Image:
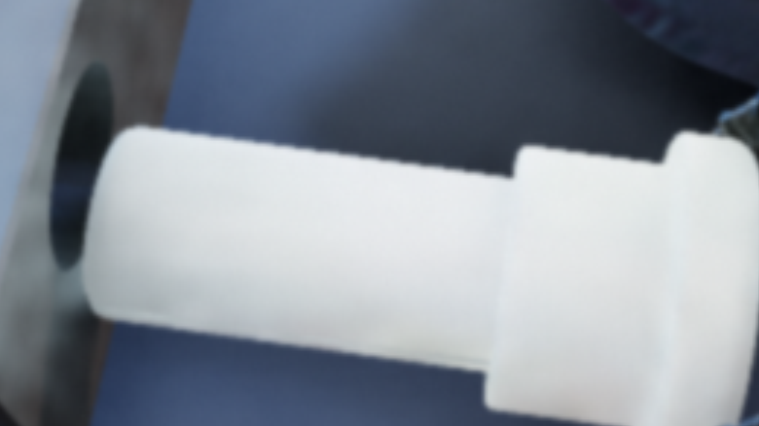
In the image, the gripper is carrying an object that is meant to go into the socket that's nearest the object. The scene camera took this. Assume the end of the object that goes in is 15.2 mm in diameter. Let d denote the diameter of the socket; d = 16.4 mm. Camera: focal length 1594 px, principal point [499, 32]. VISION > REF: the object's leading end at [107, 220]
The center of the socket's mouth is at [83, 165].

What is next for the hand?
Move the object 4 mm up in the image and 4 mm closer to the camera. Then push it straight in.
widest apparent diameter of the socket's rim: 214 px
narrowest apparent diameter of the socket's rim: 53 px
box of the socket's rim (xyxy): [49, 59, 113, 270]
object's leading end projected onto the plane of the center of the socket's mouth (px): [86, 217]
